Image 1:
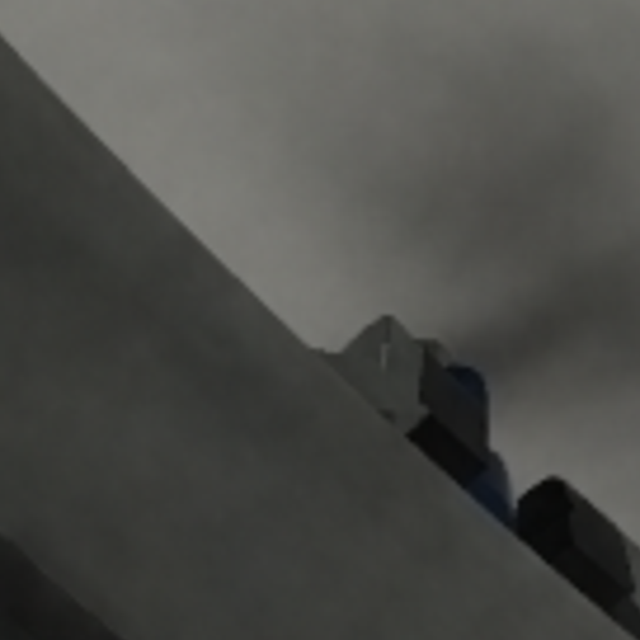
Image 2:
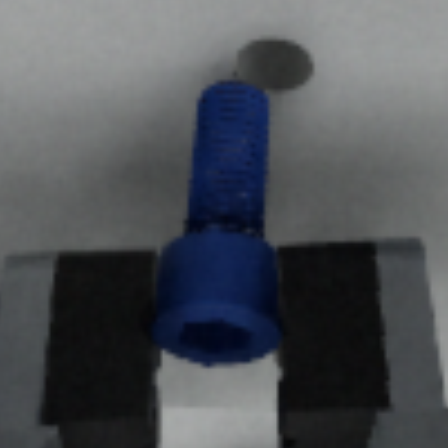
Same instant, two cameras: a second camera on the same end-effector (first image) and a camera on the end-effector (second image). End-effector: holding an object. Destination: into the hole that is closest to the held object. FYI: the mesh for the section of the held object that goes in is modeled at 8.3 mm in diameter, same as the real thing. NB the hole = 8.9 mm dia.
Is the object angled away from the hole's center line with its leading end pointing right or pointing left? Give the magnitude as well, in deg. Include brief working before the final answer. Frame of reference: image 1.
Leading end at (454, 392)
10 mm back along its center line: (453, 434)
If it were straight, that would be at (451, 438)
The difference has a component of 2.1 px right
At about 8.44 px/mm, that's 2.1 / 8.44 = 0.2 mm
Its tail end leans asin(0.2 / 10) = 1° that way, so its leading end points left
So: 1° left

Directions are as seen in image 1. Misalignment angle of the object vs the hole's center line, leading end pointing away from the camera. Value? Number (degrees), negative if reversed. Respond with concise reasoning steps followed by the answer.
Leading end at (454, 392)
10 mm back along its center line: (453, 434)
If it were straight, that would be at (451, 438)
The difference has a component of 4.5 px toward the camera
At about 6.74 px/mm, that's 4.5 / 6.74 = 0.7 mm
Its tail end leans asin(0.7 / 10) = 4° that way, so its leading end points away from the camera
So: 4
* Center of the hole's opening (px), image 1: (419, 367)
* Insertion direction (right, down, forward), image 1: [0.02, -0.34, 0.94]
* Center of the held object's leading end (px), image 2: (234, 100)
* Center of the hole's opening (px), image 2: (273, 66)
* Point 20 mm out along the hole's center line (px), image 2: (261, 211)
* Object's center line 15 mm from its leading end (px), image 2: (225, 215)
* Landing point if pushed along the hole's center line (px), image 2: (236, 77)
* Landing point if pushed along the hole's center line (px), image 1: (455, 377)
